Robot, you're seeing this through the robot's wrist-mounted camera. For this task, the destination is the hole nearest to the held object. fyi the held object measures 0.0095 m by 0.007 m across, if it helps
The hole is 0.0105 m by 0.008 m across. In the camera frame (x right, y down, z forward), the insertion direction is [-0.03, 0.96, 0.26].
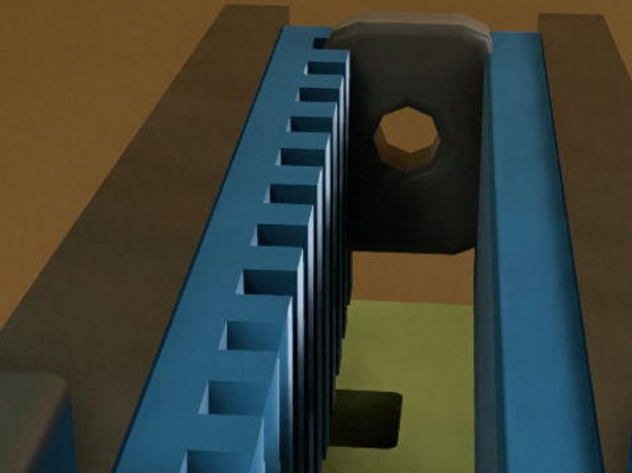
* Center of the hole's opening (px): [309, 415]
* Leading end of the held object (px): [405, 240]
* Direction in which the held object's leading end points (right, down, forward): [-0.02, 0.98, 0.20]
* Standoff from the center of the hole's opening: 10.7 mm
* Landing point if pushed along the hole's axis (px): [399, 416]
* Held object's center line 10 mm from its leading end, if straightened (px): [411, 65]
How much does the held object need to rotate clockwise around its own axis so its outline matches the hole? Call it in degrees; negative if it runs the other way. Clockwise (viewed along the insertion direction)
0
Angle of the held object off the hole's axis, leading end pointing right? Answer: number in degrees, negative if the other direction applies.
0
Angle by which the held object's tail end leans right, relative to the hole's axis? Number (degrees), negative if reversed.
0
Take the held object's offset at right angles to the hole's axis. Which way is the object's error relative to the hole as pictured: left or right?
Right
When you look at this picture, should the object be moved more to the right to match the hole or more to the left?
left
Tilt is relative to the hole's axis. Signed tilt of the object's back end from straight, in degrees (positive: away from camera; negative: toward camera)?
+3°
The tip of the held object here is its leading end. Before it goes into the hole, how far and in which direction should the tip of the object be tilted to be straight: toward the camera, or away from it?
3° away from the camera
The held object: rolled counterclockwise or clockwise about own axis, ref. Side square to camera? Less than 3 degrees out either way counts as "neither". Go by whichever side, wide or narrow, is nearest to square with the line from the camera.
neither
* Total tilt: 3 degrees
